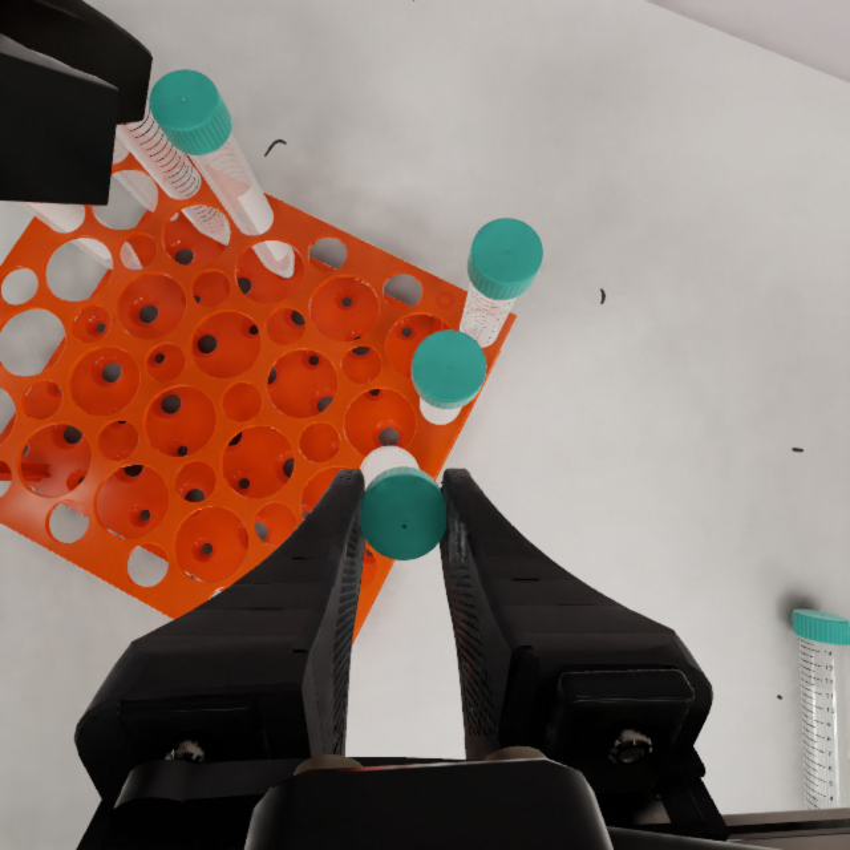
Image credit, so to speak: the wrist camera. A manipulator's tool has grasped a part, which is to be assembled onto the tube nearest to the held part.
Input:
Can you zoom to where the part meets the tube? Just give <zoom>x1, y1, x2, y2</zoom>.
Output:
<zoom>340, 430, 530, 620</zoom>
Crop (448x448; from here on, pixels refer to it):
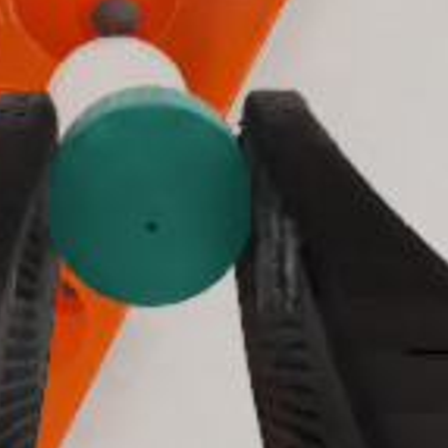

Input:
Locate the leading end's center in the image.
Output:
(149, 182)

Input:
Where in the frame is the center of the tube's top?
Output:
(116, 108)

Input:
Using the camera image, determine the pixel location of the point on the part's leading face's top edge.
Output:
(150, 84)

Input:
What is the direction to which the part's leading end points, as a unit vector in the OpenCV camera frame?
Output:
[-0.07, -0.06, 1.00]

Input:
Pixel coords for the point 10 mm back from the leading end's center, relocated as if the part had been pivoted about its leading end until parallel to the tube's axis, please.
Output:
(144, 185)

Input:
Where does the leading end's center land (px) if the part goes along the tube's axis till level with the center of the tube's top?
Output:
(150, 180)

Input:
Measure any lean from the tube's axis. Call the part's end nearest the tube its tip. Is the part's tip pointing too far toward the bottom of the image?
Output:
No

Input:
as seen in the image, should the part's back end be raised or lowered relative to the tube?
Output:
it should be raised.

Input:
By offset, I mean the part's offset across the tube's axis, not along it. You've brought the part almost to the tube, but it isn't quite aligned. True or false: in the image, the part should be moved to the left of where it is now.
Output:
True

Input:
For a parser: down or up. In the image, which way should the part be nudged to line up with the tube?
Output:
up

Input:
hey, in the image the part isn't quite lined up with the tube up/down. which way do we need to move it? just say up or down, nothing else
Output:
up
